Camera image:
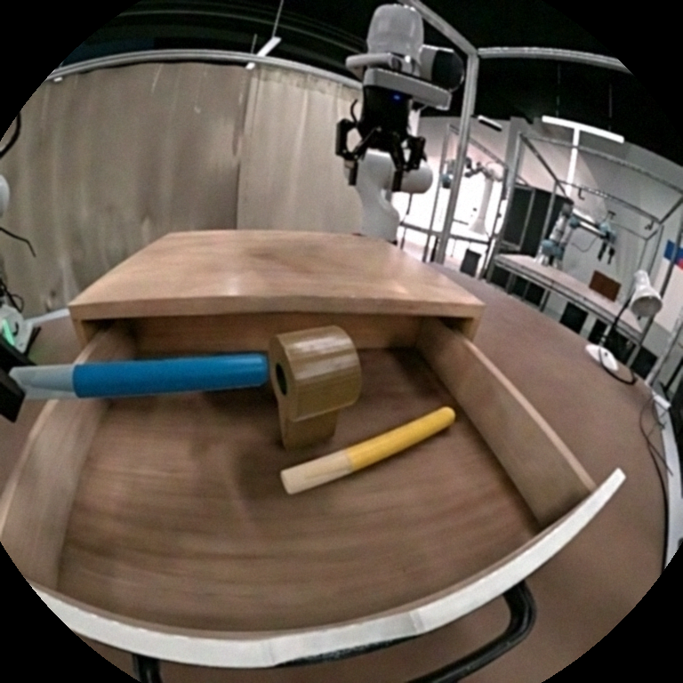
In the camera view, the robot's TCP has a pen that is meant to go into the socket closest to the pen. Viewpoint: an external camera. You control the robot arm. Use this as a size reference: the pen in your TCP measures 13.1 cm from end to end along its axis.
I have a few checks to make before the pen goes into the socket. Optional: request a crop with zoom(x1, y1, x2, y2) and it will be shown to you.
zoom(120, 290, 330, 500)
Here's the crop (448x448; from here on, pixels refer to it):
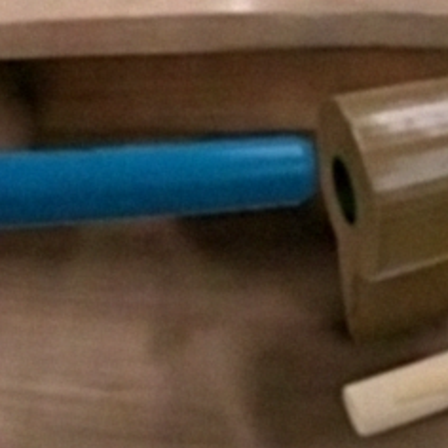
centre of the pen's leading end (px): (310, 168)
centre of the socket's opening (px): (343, 190)
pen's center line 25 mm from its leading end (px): (201, 176)
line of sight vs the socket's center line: 75°
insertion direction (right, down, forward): [0.86, -0.17, 0.48]
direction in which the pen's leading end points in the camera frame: [0.84, -0.04, 0.54]
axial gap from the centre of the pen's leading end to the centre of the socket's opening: 9.2 mm
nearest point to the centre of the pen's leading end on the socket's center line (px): (308, 198)
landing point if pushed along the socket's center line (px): (348, 160)
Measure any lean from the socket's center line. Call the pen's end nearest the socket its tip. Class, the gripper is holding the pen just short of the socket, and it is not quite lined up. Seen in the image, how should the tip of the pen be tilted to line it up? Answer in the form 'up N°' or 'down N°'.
up 6°
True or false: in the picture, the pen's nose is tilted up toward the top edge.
False
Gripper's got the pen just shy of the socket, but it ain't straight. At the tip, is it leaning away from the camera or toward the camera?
Away
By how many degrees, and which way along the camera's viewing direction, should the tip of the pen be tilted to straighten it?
5° toward the camera
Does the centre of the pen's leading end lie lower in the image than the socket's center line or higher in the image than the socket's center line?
higher
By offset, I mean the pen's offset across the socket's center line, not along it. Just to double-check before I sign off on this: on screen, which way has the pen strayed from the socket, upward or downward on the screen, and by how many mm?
Upward, 6.8 mm
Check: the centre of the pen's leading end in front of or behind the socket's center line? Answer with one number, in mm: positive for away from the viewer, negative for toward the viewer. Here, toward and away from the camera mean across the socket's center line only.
-10.8
